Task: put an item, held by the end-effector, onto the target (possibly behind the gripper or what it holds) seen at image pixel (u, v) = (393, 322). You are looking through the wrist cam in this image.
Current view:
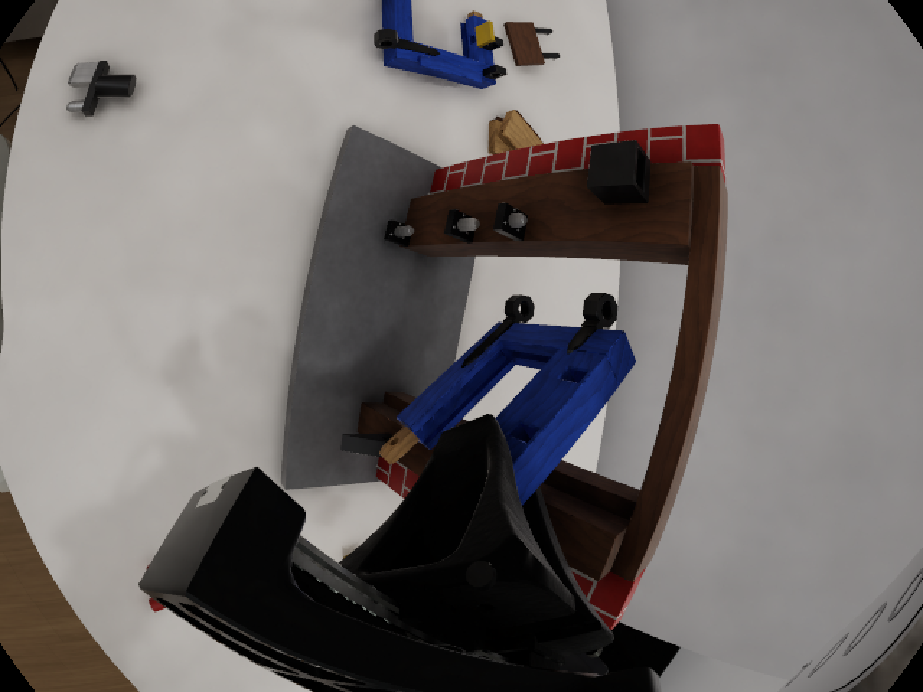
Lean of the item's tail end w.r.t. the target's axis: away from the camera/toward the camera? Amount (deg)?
Toward, 14°

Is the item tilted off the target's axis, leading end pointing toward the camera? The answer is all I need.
No

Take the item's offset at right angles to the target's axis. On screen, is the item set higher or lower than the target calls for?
lower

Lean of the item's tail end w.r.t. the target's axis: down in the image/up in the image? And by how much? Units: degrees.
Up, 1°

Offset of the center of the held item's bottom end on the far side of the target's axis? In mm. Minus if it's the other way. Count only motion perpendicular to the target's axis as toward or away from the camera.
8.0

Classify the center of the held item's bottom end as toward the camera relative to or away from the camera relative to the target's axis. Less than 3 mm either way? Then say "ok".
Away

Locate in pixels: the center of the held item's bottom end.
(458, 378)

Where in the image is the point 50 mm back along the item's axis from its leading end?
(519, 397)

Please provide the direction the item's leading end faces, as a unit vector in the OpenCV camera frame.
[-0.50, -0.09, 0.86]

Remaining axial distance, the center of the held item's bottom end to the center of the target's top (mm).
59.1 mm

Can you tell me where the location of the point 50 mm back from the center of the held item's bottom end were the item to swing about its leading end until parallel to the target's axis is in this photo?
(537, 404)

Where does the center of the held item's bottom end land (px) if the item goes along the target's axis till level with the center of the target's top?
(394, 356)
